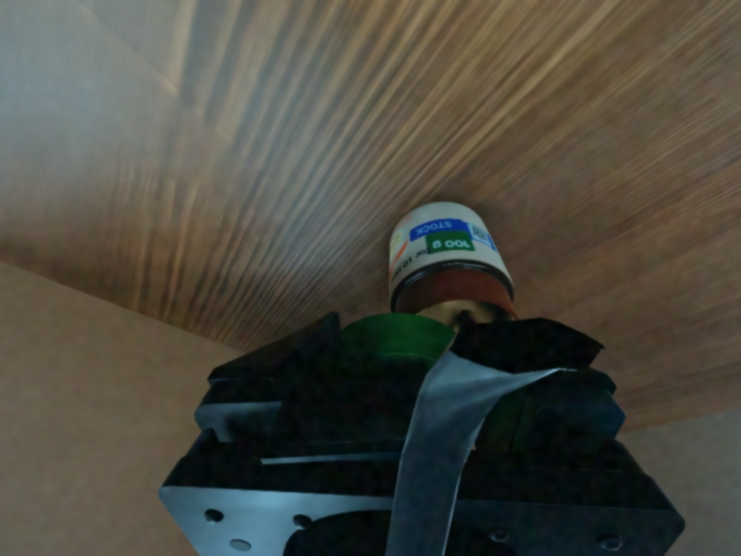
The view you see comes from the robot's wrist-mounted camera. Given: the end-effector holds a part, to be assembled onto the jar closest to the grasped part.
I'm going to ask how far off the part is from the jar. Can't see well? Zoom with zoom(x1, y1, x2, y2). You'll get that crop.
zoom(170, 170, 550, 550)
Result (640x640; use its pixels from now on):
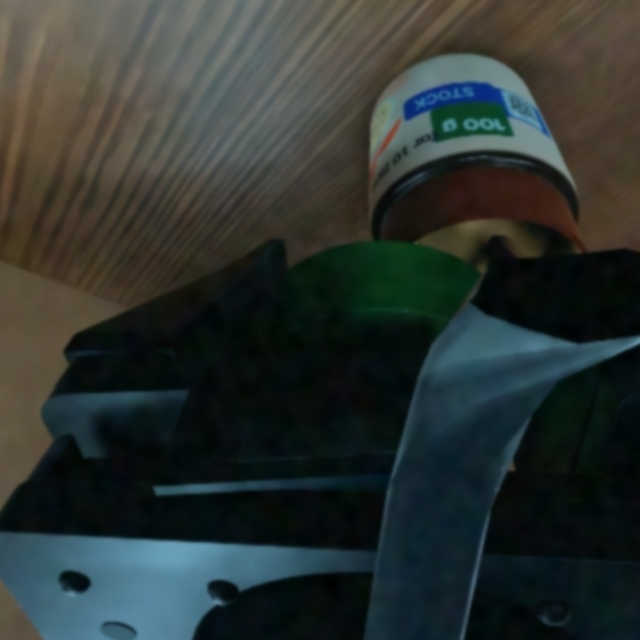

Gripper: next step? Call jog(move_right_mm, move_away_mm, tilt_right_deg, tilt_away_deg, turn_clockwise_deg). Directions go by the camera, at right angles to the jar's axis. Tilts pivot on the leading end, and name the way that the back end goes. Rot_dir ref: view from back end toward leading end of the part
jog(29.9, -1.1, 0, 5, 0)

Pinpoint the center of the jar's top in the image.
[482, 282]

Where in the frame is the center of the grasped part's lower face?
[383, 321]

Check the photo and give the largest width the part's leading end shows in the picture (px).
233

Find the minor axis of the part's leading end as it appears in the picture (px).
142

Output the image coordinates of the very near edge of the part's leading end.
[364, 240]

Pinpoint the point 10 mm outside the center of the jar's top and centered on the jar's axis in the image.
[489, 312]

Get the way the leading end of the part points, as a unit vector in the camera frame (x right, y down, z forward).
[0.07, -0.62, 0.78]

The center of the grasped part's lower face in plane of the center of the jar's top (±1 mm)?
No

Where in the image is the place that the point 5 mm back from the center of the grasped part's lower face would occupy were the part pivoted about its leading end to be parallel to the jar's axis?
[383, 337]

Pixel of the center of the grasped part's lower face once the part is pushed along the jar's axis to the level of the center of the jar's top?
[382, 291]
